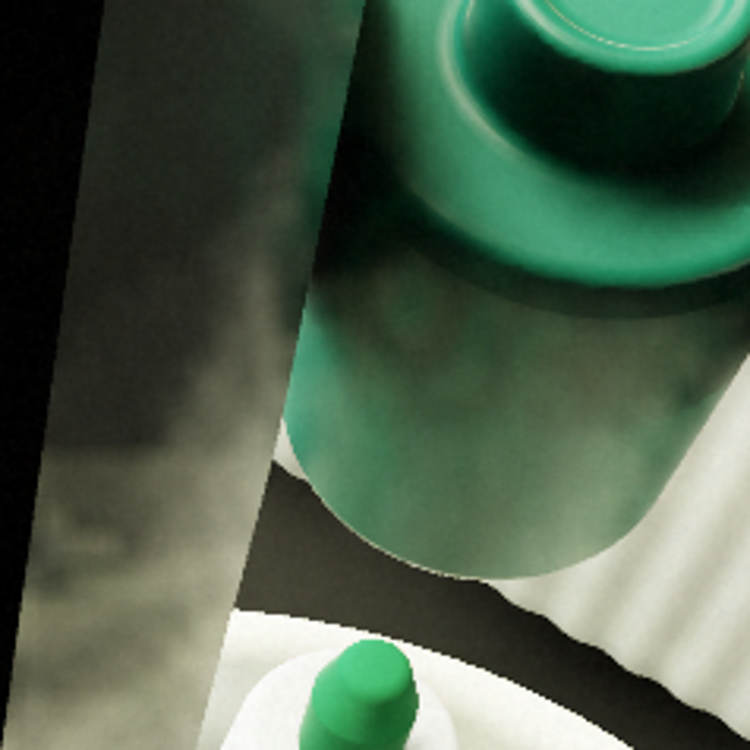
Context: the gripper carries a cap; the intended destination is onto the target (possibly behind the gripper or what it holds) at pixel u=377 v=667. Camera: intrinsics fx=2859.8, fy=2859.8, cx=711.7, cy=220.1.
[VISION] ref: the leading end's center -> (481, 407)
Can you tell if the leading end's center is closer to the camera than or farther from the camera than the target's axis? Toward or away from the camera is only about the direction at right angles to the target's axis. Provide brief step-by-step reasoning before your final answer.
Leading end at (481, 407), target at (377, 667)
Gap along the axis ≈ 19.5 mm
Pushed straight on, it lands at (394, 616)
Its miss has a component of 54.1 px farther from the camera
Scale that way ≈ 18.95 px/mm
Offset = 54.1 / 18.95 = 2.9 mm
So: Farther
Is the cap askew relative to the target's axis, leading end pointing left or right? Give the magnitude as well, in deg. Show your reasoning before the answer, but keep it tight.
Leading end at (481, 407)
20 mm back along its center line: (569, 124)
If it were straight, that would be at (597, 131)
The difference has a component of 28.5 px left
At about 27.29 px/mm, that's 28.5 / 27.29 = 1.0 mm
Its top leans asin(1.0 / 20) = 3° that way, so its leading end points right
So: 3° right
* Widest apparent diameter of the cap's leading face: 403 px
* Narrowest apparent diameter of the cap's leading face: 341 px
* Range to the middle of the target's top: 13.7 cm
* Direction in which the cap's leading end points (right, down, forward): [-0.22, 0.57, 0.79]
